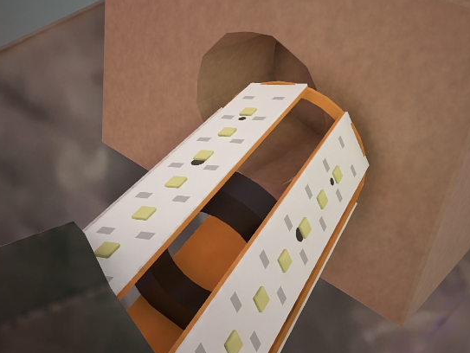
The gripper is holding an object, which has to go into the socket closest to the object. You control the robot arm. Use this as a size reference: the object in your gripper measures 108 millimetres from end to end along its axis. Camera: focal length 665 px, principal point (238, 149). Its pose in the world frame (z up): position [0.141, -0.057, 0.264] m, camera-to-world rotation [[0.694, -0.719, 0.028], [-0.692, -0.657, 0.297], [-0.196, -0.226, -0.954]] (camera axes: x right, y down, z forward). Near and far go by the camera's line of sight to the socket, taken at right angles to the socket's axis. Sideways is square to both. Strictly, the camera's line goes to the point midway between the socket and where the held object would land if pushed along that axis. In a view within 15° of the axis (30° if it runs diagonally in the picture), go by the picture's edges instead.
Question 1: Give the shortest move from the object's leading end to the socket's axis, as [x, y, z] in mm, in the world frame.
[-1.5, 16.3, -1.5]

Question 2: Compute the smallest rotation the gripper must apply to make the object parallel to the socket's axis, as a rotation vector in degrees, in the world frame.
[-10, -6, -10]

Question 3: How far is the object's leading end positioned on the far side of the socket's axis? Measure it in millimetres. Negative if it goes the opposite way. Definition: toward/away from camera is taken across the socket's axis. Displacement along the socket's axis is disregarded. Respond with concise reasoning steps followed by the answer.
Leading end at (287, 156), socket at (256, 110)
Gap along the axis ≈ 7.8 mm
Pushed straight in, it lands at (304, 145)
Its miss has a component of 25.4 px to the near side
Scale that way ≈ 2.92 px/mm
Offset = 25.4 / 2.92 = 8.7 mm
Answer: -8.7

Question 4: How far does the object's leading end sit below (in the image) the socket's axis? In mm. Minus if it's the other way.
14.0

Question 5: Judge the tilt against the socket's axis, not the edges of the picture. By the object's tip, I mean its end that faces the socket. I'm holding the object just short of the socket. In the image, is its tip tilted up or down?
Up

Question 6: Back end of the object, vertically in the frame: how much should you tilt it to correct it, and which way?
10°, up

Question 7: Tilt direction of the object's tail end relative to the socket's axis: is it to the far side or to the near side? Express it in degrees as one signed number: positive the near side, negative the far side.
12
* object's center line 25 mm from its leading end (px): (247, 207)
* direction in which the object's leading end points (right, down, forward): [0.40, -0.42, 0.81]
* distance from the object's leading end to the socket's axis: 16.5 mm
